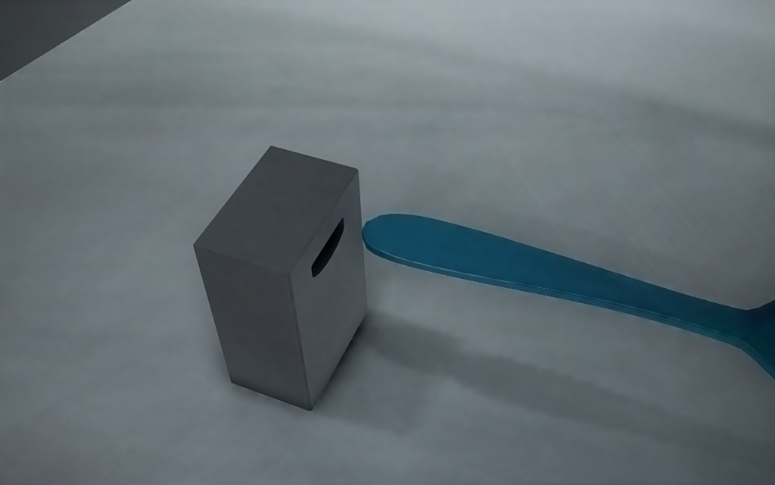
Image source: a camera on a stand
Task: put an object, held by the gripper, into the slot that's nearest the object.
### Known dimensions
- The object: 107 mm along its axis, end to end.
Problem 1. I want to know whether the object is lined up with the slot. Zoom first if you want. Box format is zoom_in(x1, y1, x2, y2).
zoom_in(290, 110, 600, 420)
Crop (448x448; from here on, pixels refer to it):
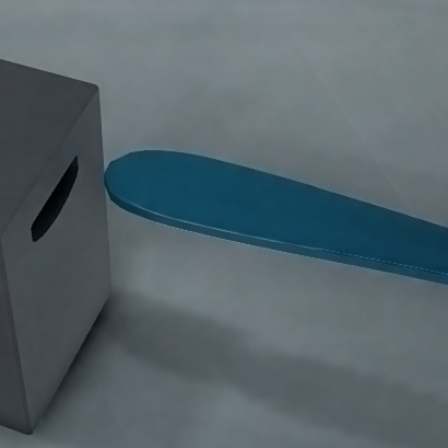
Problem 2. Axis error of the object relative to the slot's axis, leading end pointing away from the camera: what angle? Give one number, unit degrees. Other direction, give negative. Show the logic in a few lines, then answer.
Leading end at x=107, y=173
30 mm back along its center line: x=318, y=233
If it were straight, that would be at x=316, y=233
The difference has a component of 2.0 px farther from the camera
At about 1.06 px/mm, that's 2.0 / 1.06 = 1.9 mm
Its back end leans asin(1.9 / 30) = 4° that way, so its leading end points closer to the camera
Answer: -4
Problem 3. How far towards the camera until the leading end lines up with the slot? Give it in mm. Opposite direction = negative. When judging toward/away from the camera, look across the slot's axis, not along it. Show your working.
Leading end at x=107, y=173, slot at x=56, y=203
Gap along the axis ≈ 4.2 mm
Pushed straight in, it lands at x=79, y=165
Its miss has a component of 12.3 px farther from the camera
Scale that way ≈ 2.47 px/mm
Offset = 12.3 / 2.47 = 5.0 mm
Answer: +5.0
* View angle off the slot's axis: 70°
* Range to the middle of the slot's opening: 16.4 cm
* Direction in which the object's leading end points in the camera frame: [-0.94, -0.27, 0.22]
